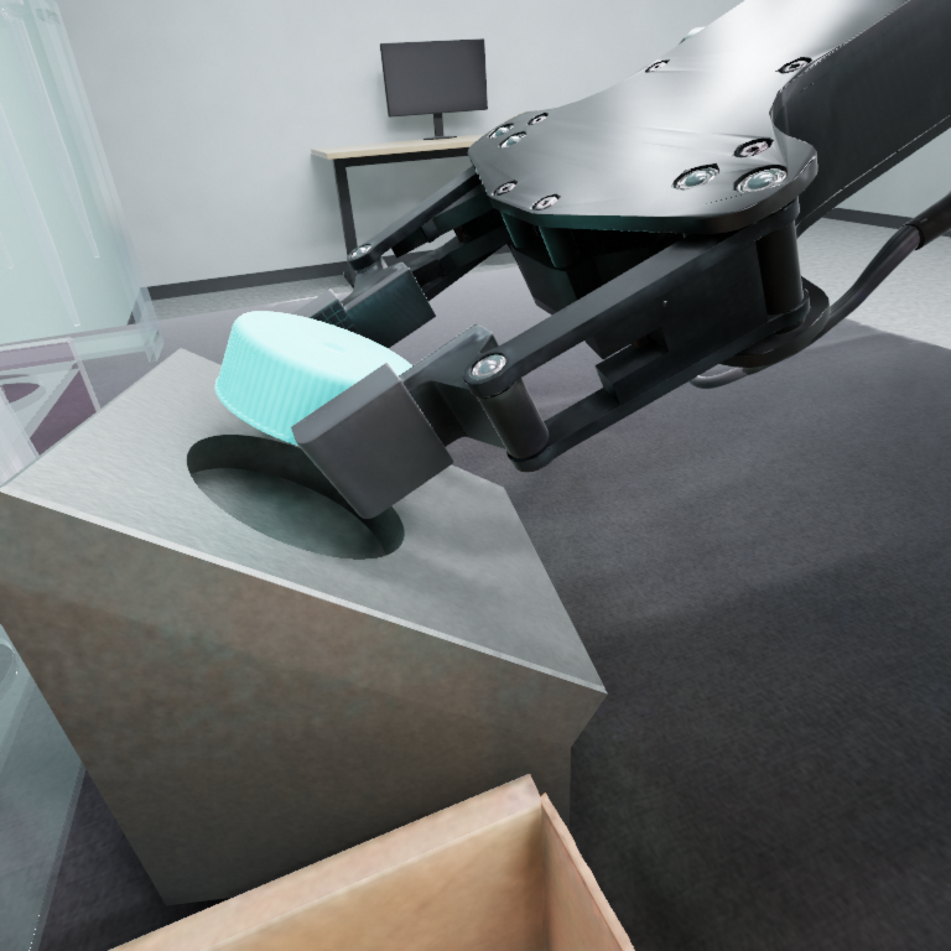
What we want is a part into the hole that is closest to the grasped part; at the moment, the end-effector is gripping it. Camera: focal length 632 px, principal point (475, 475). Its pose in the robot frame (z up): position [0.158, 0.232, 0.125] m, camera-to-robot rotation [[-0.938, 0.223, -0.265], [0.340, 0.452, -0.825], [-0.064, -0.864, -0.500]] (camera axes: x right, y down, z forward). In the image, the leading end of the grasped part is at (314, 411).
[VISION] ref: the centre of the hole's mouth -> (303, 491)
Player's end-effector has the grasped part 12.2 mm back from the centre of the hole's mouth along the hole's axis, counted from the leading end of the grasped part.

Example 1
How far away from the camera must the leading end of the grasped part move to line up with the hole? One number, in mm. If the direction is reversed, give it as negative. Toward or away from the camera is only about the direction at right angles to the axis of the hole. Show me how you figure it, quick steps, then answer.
Leading end at (314, 411), hole at (303, 491)
Gap along the axis ≈ 12.2 mm
Pushed straight in, it lands at (289, 467)
Its miss has a component of 17.4 px farther from the camera
Scale that way ≈ 2.14 px/mm
Offset = 17.4 / 2.14 = 8.1 mm
So: -8.1
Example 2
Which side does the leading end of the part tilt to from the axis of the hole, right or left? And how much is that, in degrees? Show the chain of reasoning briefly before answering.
Leading end at (314, 411)
10 mm back along its center line: (330, 361)
If it were straight, that would be at (336, 363)
The difference has a component of 6.3 px left
At about 5.76 px/mm, that's 6.3 / 5.76 = 1.1 mm
Its rear end leans asin(1.1 / 10) = 6° that way, so its leading end points right
So: Right, 6°
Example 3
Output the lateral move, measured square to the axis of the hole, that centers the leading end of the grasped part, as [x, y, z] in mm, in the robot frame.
[-1.3, 8.9, -0.9]
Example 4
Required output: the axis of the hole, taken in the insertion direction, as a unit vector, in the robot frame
[0.55, 0.00, -0.84]
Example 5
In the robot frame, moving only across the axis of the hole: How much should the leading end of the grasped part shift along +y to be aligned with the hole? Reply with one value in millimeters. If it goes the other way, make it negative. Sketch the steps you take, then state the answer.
Move right ≈ 4.0 mm, along [-0.80, 0.28, -0.53]
Move farther from the camera ≈ -8.1 mm, along [-0.23, -0.96, -0.15]
y: 4.0 × 0.28 + -8.1 × -0.96 = 8.9 mm
So: 8.9
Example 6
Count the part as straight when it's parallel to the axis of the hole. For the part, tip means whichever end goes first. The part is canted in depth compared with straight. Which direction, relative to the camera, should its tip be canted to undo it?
Toward the camera
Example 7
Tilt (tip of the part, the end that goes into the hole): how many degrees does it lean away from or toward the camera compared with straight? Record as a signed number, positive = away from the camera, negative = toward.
4°
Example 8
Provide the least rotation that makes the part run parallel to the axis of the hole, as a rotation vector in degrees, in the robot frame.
[1, -7, 1]
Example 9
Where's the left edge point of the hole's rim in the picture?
(192, 445)
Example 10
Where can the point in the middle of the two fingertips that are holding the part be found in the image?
(320, 407)
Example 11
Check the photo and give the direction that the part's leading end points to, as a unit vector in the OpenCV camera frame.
[-0.37, 0.86, 0.36]
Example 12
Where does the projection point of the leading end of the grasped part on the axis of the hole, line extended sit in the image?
(330, 433)
